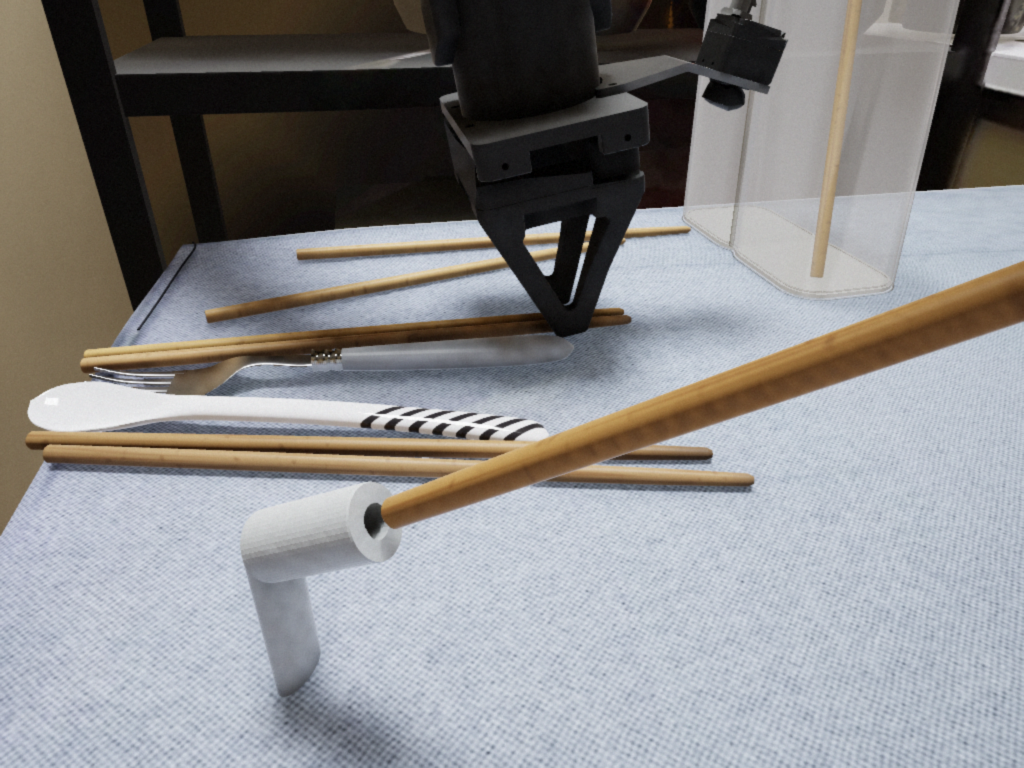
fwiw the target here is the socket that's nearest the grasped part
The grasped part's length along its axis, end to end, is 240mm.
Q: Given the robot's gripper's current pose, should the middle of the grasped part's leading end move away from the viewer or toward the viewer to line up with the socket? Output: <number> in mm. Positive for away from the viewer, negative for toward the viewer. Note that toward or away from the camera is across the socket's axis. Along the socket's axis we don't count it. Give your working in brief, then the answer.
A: Leading end at x=391, y=513, socket at x=376, y=521
Gap along the axis ≈ 3.6 mm
Pushed straight in, it lands at x=377, y=516
Its miss has a component of 2.0 px away from the viewer
Scale that way ≈ 3.34 px/mm
Offset = 2.0 / 3.34 = 0.6 mm
Final answer: -0.6
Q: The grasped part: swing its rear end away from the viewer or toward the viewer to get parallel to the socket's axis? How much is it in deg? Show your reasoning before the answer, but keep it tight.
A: If it were straight, the grasped part would be seen about 51° from end-on
It's seen about 45° from end-on
Its rear end leans 51 - 45 = 6° toward the viewer, so its leading end points away from the viewer
Final answer: away, 6 degrees
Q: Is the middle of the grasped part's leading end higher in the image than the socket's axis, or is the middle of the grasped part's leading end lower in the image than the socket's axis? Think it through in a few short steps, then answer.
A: Leading end at x=391, y=513, socket at x=376, y=521
Gap along the axis ≈ 3.6 mm
Pushed straight in, it lands at x=377, y=516
Its miss has a component of 4.4 px toward the top of the picture
Scale that way ≈ 5.08 px/mm
Offset = 4.4 / 5.08 = 0.9 mm
Final answer: higher
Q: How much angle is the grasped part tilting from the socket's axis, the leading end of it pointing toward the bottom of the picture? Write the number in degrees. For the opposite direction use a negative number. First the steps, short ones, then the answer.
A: Leading end at x=391, y=513
50 mm back along its center line: x=604, y=438
If it were straight, that would be at x=625, y=460
The difference has a component of 24.9 px toward the top of the picture
At about 6.21 px/mm, that's 24.9 / 6.21 = 4.0 mm
Its rear end leans asin(4.0 / 50) = 5° that way, so its leading end points toward the bottom of the picture
Final answer: 5
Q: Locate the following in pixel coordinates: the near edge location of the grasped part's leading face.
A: x=379, y=516
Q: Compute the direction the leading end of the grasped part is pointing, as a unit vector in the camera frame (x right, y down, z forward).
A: [-0.77, 0.34, 0.54]
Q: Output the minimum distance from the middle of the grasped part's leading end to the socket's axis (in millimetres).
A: 1.1 mm
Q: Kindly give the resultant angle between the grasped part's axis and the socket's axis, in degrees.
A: 8 degrees
